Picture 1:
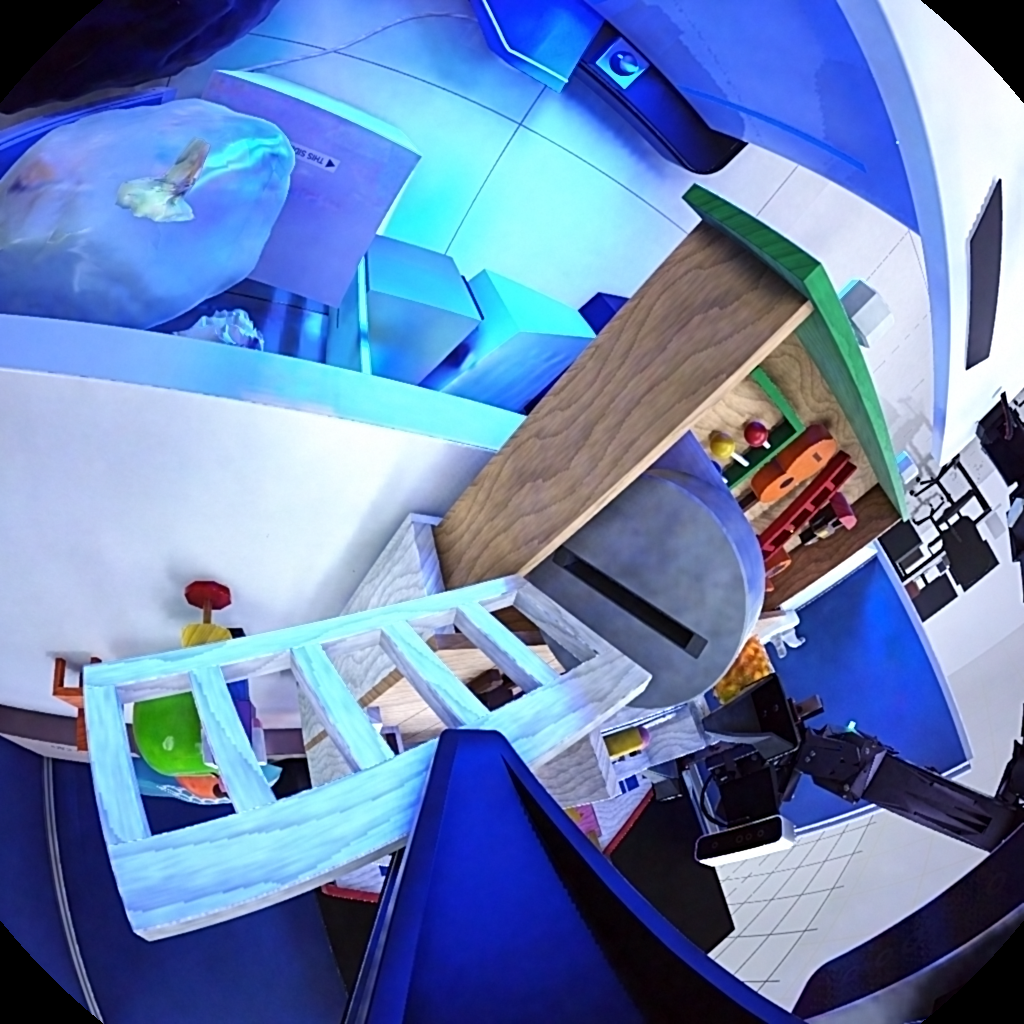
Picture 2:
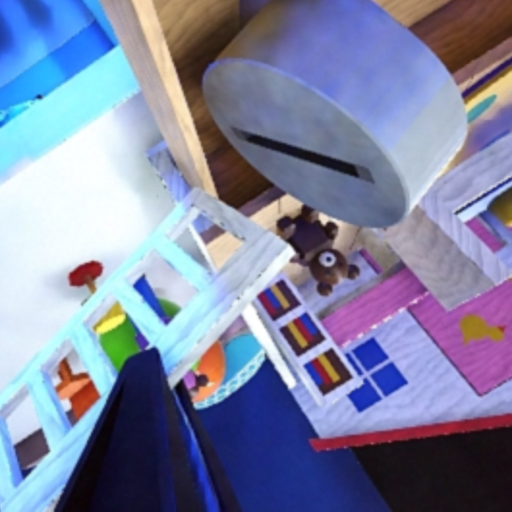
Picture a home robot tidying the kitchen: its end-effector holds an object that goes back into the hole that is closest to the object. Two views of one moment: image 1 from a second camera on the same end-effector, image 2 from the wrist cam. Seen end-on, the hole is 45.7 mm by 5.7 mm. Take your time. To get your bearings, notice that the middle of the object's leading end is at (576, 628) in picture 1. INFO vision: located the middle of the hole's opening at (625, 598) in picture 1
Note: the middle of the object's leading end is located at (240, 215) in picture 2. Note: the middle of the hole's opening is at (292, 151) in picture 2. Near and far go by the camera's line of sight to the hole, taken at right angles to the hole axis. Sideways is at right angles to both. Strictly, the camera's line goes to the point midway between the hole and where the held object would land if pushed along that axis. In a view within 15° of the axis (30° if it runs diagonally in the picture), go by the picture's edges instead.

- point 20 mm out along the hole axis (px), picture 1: (589, 619)
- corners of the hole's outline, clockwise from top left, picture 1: (569, 551), (694, 633), (684, 649), (563, 567)
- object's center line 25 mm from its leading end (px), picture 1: (504, 660)
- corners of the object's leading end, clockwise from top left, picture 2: (195, 185), (289, 243), (296, 253), (202, 194)
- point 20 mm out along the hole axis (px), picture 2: (252, 199)
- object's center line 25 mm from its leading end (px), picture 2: (183, 275)
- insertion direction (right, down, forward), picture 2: [0.65, -0.75, 0.13]
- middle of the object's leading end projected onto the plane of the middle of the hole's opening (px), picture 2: (293, 151)
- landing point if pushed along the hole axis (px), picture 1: (625, 599)

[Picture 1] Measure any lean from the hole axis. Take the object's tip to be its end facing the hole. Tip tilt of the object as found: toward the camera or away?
As found, the tip is tilted 2° toward the camera.

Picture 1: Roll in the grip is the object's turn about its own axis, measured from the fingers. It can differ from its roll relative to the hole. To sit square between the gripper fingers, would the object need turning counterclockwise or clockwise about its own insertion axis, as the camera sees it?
Clockwise

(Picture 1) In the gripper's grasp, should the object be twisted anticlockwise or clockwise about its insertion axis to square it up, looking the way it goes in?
Clockwise

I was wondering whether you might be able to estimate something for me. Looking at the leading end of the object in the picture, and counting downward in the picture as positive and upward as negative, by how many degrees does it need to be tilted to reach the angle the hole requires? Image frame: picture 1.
-3°

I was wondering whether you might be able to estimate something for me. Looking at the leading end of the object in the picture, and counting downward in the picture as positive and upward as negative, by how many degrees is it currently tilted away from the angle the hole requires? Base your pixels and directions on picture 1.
+3°

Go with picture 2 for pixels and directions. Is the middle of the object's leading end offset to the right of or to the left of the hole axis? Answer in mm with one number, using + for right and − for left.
0.3
